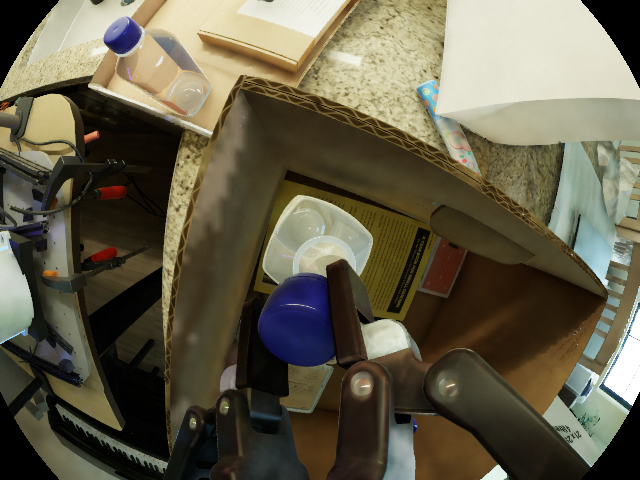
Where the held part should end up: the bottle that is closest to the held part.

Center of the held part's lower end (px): (309, 304)
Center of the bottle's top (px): (330, 279)
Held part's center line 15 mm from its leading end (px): (302, 327)
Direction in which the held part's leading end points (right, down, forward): [0.15, -0.32, 0.93]
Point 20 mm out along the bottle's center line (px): (338, 298)
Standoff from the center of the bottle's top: 1.20 cm
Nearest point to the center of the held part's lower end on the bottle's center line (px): (334, 290)

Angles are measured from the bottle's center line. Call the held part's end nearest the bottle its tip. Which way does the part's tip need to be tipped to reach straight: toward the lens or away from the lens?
Away from the lens, by 3.8°.

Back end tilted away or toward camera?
away

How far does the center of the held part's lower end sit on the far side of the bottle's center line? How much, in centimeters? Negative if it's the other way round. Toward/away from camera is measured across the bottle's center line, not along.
+0.29

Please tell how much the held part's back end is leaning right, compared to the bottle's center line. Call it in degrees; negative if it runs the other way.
-16.8

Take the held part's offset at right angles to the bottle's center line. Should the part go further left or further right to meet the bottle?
right
